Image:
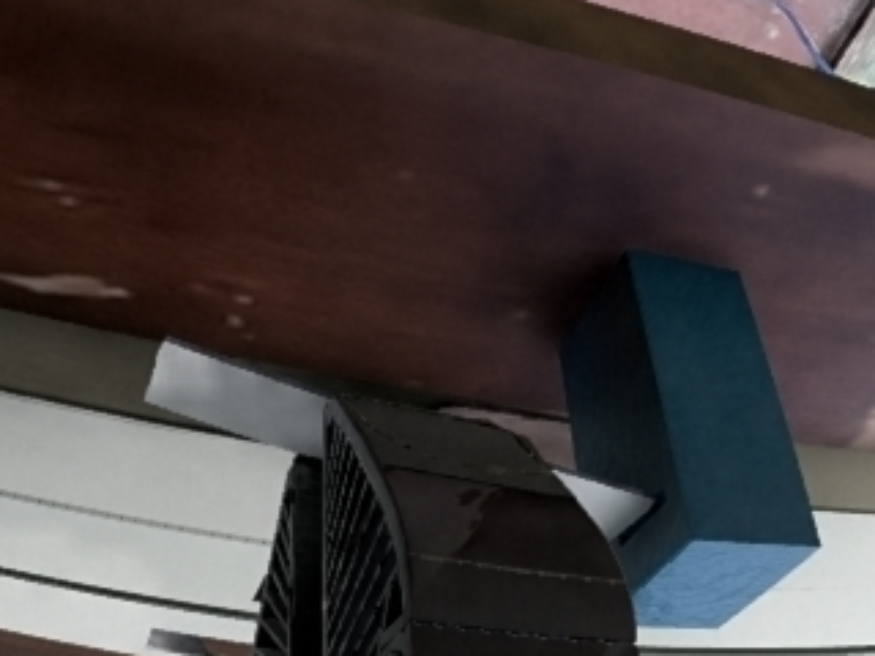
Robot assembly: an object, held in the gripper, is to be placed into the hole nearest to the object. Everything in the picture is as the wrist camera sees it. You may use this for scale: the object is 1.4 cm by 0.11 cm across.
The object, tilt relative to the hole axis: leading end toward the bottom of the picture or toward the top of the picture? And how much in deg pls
9° down

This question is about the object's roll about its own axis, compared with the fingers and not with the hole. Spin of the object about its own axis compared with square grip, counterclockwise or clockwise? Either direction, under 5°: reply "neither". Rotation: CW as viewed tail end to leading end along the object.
neither

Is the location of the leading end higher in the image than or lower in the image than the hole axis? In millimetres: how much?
0.4 mm lower

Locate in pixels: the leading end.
(632, 520)

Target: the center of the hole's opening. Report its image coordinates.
(641, 518)

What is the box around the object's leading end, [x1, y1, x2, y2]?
[608, 494, 658, 545]

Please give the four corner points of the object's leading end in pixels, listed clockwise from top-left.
(608, 539), (658, 494), (658, 500), (608, 545)

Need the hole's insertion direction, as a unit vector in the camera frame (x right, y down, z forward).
[0.96, 0.20, 0.18]

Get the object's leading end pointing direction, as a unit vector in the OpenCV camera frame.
[0.92, 0.35, 0.16]

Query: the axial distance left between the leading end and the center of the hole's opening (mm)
2.4

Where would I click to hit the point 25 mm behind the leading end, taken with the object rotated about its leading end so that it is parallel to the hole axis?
(481, 505)

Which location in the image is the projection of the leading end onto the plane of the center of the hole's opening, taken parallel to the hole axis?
(646, 521)
